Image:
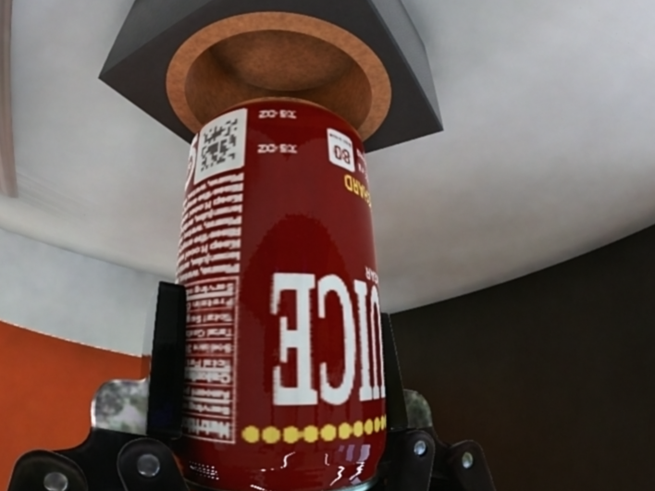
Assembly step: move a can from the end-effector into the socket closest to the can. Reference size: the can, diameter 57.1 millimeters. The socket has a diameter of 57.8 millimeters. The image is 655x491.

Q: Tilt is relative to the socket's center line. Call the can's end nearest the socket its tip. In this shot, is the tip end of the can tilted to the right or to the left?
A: It's tilted to the left.
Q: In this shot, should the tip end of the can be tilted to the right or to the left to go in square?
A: It should be tilted to the right.
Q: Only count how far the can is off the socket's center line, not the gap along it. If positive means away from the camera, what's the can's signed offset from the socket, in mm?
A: +17.3 mm
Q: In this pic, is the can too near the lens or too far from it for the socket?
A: Too far
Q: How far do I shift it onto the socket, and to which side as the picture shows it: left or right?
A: 1.0 mm to the left
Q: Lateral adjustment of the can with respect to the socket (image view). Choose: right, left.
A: Left
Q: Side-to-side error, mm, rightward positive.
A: 1.0 mm
